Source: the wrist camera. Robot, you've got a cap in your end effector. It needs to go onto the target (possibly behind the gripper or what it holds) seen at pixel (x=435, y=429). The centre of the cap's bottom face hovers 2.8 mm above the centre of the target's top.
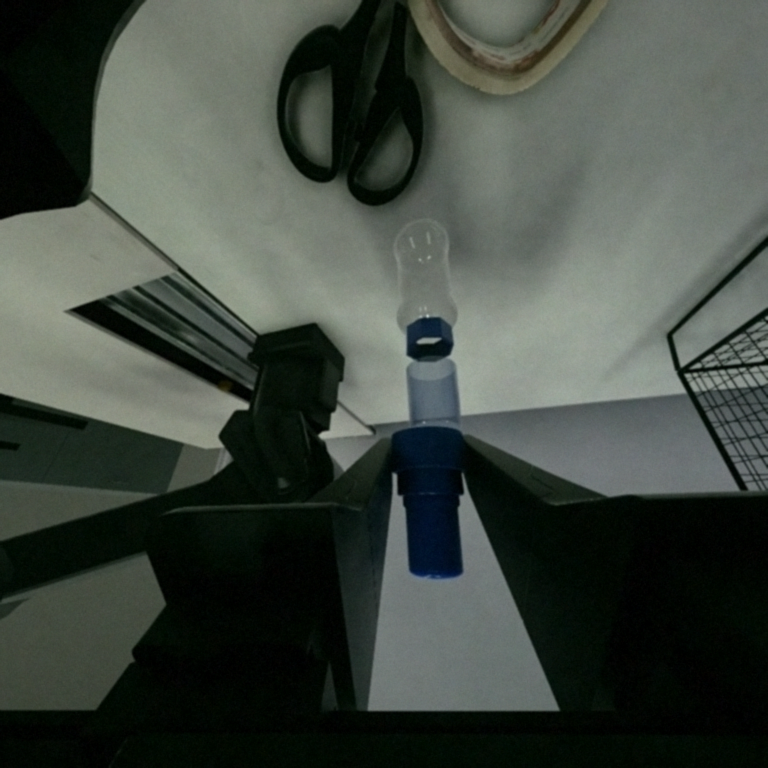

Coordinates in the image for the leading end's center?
(426, 435)
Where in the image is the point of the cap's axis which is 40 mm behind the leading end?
(434, 554)
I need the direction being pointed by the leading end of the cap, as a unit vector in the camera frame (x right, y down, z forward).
[0.00, -0.90, 0.44]
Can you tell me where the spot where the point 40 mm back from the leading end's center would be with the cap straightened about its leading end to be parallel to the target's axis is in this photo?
(433, 555)
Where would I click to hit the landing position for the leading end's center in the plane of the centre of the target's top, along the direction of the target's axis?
(425, 429)
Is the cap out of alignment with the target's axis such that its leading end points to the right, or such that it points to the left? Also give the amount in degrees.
left, 1°
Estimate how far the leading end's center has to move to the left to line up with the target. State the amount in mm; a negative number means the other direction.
-3.9
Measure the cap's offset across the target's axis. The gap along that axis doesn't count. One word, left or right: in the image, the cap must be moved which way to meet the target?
right
